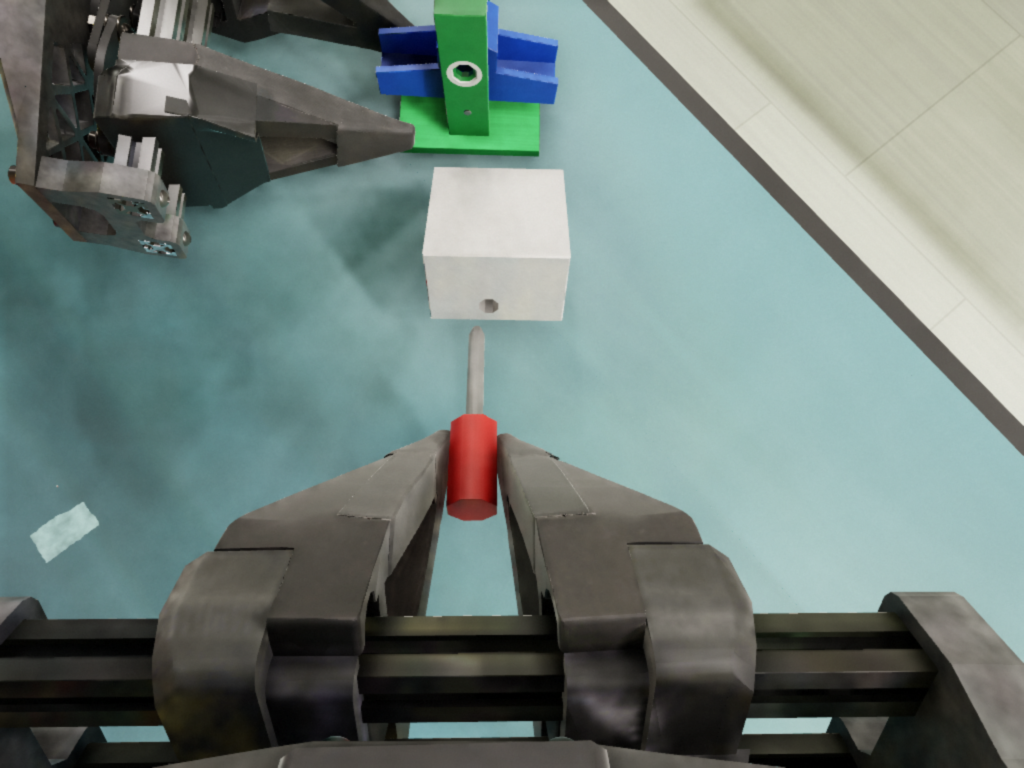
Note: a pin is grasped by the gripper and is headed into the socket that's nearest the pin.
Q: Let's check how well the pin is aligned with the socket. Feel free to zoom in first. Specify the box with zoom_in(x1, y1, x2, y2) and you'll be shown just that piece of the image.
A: zoom_in(420, 270, 560, 410)
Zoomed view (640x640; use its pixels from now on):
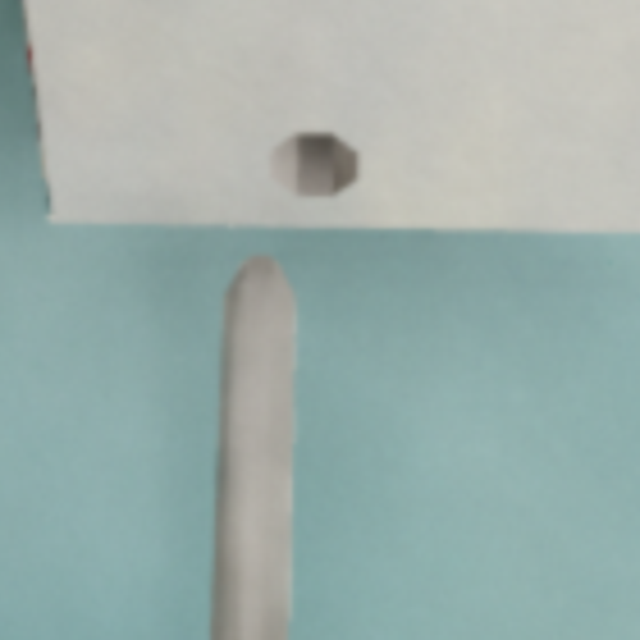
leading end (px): x=260, y=264
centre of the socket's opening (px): x=314, y=165
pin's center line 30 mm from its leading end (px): x=251, y=609
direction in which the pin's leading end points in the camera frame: [-0.02, -0.80, 0.60]
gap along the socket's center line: 7 mm
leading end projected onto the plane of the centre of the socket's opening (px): x=264, y=190
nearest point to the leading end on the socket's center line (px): x=311, y=239
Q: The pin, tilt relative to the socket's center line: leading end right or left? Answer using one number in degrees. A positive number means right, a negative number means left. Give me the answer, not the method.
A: -1
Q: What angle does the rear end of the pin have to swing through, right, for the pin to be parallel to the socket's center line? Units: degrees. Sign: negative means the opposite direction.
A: -1
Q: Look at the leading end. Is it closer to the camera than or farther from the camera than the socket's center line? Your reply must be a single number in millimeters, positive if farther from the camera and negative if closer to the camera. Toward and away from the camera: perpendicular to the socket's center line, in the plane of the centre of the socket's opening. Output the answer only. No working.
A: 3
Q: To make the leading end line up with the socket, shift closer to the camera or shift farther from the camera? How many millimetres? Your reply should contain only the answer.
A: closer, 3 mm
